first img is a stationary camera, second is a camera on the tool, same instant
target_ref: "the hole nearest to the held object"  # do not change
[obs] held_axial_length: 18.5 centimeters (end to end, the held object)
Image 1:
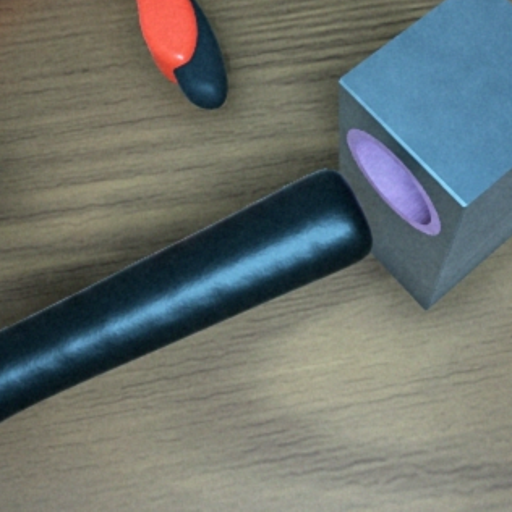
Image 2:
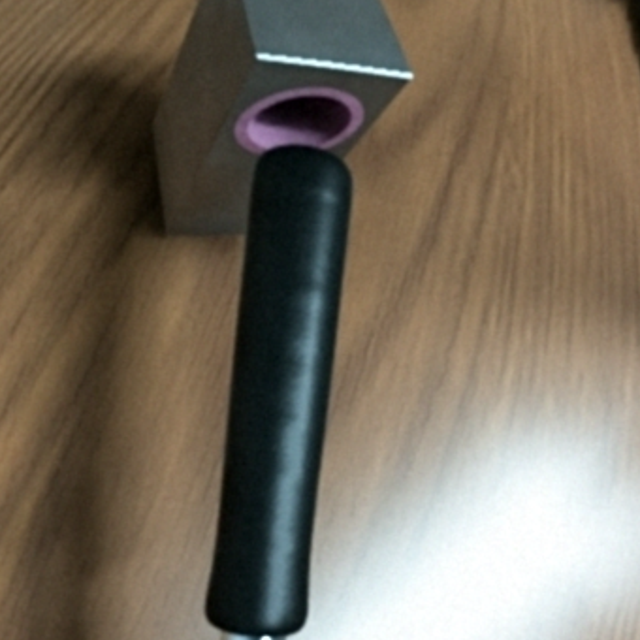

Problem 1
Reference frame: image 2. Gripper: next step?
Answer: Tilt the held object's tail end 18° right and 3° farther from the camera, pivoting on its leading end. Move the held object 0.0008 m right. Then slide it straight in.
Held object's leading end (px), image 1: [360, 206]
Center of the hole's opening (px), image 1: [392, 182]
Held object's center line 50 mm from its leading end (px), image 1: [117, 319]
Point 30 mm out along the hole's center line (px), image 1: [270, 281]
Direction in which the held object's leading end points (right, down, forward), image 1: [0.90, -0.42, 0.06]
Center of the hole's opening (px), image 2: [300, 124]
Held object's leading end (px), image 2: [305, 158]
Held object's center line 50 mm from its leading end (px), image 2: [275, 427]
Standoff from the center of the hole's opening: 0.0077 m
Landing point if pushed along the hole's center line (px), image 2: [296, 126]
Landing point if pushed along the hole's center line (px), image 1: [390, 181]
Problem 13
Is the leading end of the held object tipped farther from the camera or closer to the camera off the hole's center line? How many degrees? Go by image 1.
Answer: Closer, 12°
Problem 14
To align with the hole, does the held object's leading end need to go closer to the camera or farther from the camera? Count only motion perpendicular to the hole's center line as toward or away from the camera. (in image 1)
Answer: Closer
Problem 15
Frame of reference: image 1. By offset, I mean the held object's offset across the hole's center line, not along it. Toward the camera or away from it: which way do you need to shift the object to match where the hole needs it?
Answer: Toward
